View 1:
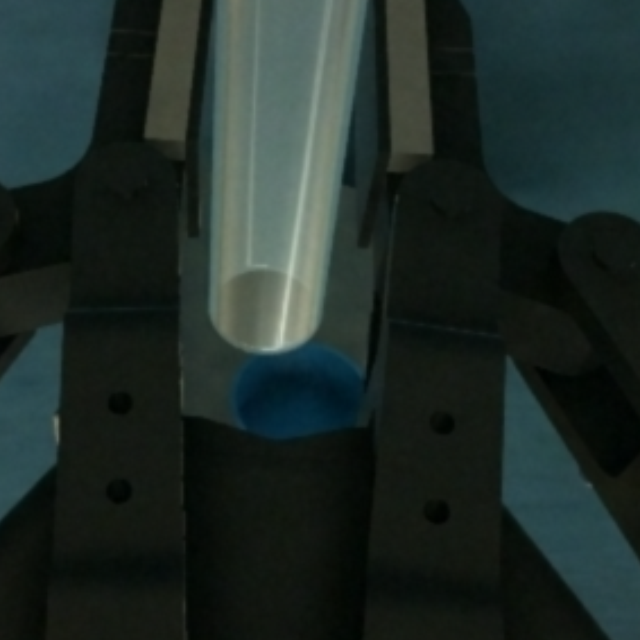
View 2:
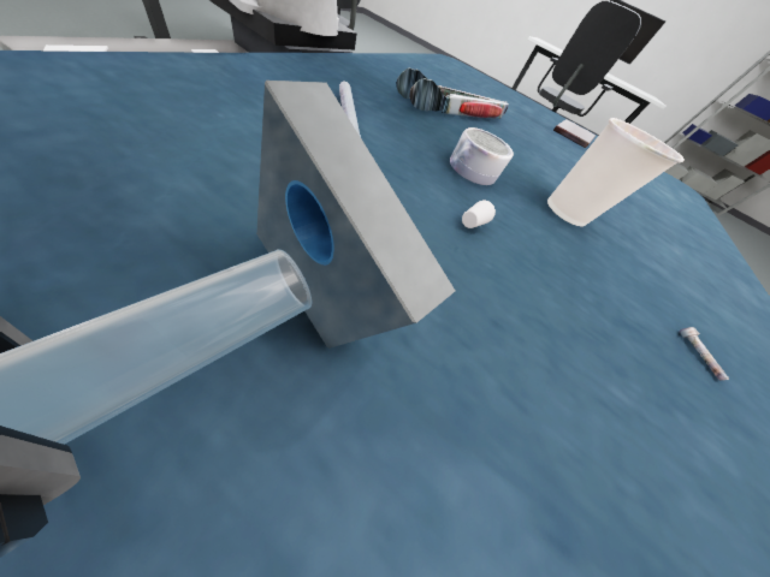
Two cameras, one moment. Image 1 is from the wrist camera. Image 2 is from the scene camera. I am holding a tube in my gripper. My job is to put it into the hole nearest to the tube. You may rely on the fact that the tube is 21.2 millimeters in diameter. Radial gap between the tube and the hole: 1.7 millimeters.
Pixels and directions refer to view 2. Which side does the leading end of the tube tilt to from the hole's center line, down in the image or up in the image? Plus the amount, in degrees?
0°
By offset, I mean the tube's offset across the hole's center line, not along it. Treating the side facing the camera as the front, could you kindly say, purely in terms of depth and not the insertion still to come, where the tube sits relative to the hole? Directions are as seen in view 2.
Behind it
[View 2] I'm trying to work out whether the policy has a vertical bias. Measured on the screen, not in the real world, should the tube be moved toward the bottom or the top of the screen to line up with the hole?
Top
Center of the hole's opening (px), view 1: [302, 399]
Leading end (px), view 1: [265, 309]
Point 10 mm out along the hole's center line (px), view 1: [306, 367]
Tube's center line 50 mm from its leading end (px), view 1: [282, 107]
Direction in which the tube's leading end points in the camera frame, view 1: [-0.02, 0.66, 0.75]
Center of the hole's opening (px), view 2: [308, 225]
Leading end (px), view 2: [294, 279]
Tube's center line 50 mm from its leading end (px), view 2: [77, 379]
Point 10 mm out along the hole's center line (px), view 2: [278, 236]
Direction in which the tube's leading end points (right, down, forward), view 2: [0.71, -0.45, 0.55]
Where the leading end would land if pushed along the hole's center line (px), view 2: [320, 267]
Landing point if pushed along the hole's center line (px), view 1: [262, 341]
